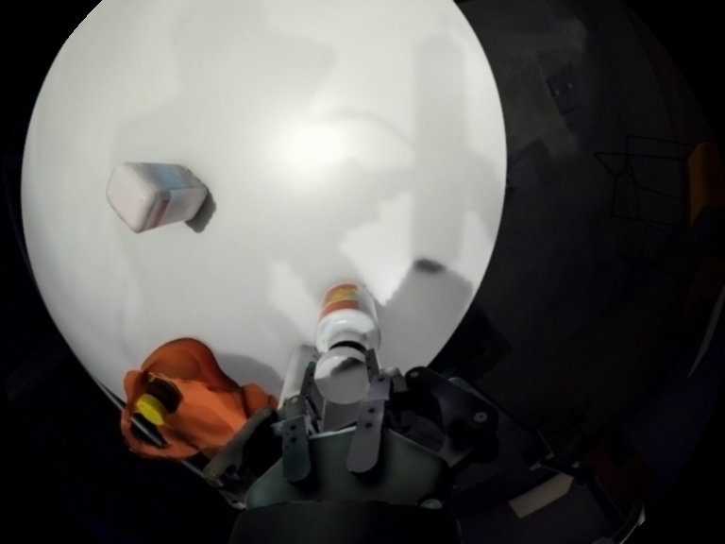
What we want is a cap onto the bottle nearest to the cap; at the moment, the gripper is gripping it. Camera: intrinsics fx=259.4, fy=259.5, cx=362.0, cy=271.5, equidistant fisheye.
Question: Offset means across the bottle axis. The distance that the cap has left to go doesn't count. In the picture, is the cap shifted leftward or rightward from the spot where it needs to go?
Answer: It's shifted leftward.
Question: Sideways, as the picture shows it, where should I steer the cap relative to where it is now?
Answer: Further right
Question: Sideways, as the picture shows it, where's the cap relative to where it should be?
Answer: Too far left
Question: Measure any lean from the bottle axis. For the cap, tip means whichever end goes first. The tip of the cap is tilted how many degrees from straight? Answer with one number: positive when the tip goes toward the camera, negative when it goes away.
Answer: -9°
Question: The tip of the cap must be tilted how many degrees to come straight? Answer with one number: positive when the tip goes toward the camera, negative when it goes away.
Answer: +9°
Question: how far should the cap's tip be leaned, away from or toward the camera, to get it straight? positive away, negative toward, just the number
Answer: -9°
